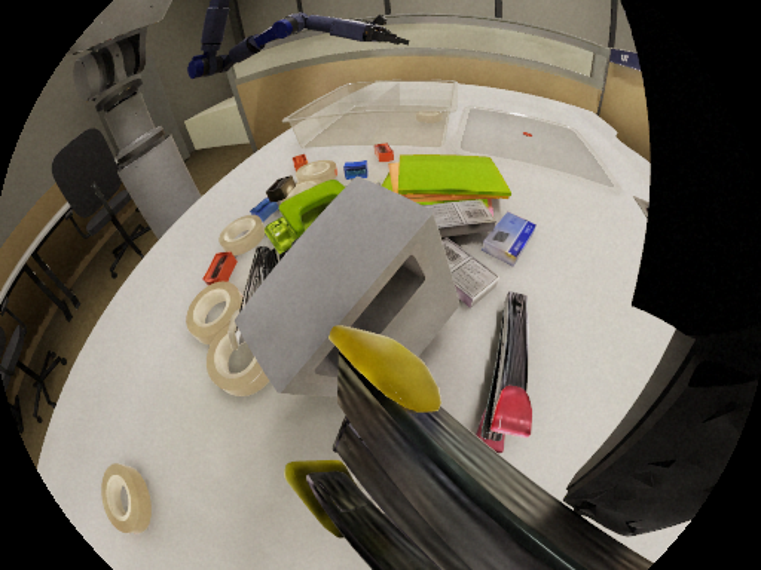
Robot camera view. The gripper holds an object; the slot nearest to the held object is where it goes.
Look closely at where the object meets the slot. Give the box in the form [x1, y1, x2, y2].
[160, 110, 620, 570]
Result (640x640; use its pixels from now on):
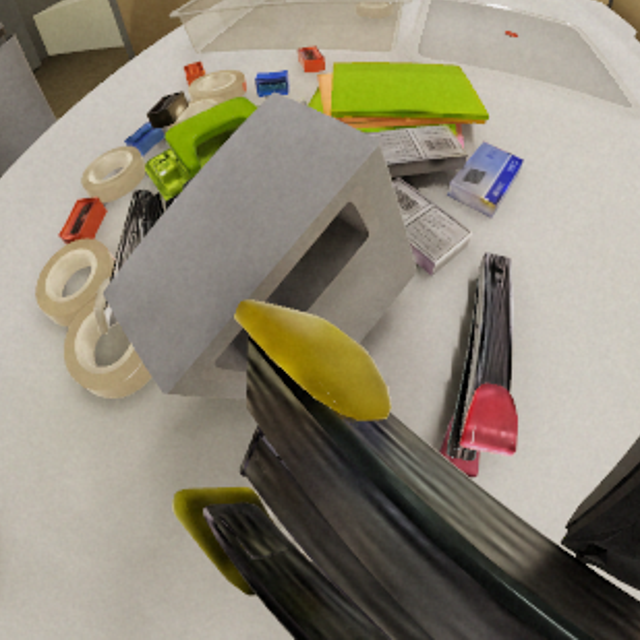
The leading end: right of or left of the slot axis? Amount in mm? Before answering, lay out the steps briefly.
Leading end at (242, 419), slot at (296, 295)
Gap along the axis ≈ 15.6 mm
Pushed straight in, it lands at (193, 359)
Its miss has a component of 119.7 px left
Scale that way ≈ 4.89 px/mm
Offset = 119.7 / 4.89 = 24.5 mm
Answer: left, 24.5 mm
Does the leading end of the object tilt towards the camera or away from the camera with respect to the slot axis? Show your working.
If it were straight, the object would be seen about 71° from end-on
It's seen about 45° from end-on
Its tail end leans 71 - 45 = 26° towards the camera, so its leading end points away from the camera
Answer: away
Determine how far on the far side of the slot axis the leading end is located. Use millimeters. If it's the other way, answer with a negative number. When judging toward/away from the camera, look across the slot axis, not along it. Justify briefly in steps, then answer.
Leading end at (242, 419), slot at (296, 295)
Gap along the axis ≈ 15.6 mm
Pushed straight in, it lands at (193, 359)
Its miss has a component of 24.5 px towards the camera
Scale that way ≈ 2.38 px/mm
Offset = 24.5 / 2.38 = 10.3 mm
Answer: -10.3
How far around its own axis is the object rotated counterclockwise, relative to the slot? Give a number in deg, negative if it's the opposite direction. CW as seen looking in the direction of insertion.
15
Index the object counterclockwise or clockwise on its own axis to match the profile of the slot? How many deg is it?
clockwise, 15°
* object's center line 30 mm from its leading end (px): (353, 546)
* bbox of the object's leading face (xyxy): [163, 292, 326, 505]
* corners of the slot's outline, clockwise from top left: (351, 197), (370, 235), (252, 373), (208, 366)
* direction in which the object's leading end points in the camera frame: [-0.55, -0.20, 0.81]
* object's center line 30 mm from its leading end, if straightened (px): (369, 546)
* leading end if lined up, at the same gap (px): (348, 340)
